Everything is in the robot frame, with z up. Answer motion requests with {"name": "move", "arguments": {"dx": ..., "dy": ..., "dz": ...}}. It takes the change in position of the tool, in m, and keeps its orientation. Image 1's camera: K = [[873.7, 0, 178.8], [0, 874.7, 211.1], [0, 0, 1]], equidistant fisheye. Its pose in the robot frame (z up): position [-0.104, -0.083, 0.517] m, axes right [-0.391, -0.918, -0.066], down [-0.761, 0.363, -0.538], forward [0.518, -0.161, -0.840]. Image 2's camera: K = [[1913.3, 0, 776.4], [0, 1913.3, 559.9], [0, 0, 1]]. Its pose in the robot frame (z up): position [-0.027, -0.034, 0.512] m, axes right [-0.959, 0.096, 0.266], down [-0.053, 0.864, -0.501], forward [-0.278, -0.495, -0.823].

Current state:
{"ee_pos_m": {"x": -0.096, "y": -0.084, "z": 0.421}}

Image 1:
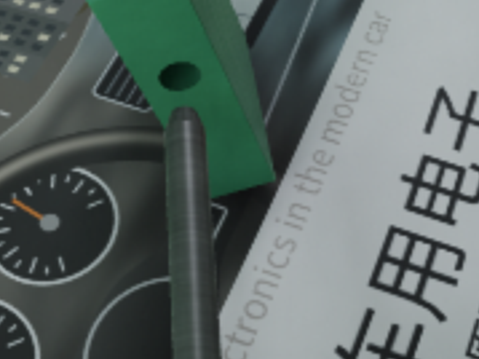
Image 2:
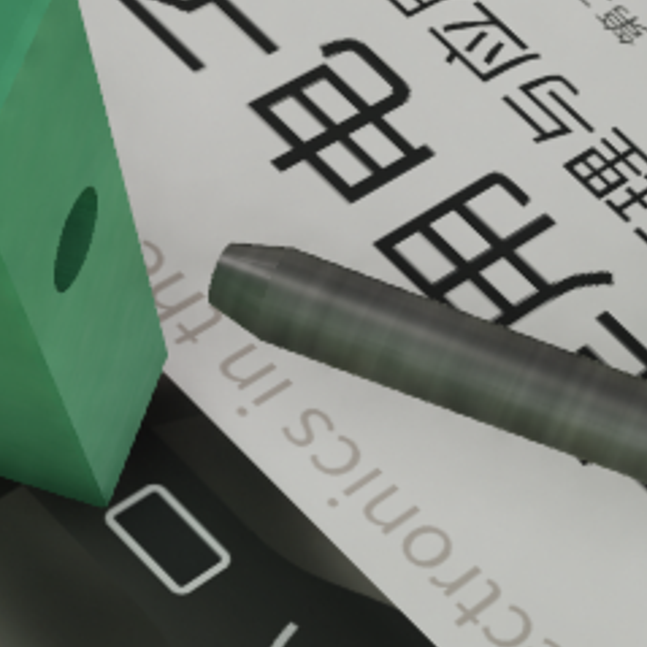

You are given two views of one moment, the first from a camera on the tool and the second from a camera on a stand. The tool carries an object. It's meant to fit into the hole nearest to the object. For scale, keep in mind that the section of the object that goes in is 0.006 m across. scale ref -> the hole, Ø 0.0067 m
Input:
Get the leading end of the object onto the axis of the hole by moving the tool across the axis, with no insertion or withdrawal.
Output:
{"name": "move", "arguments": {"dx": 0.000, "dy": 0.000, "dz": -0.002}}
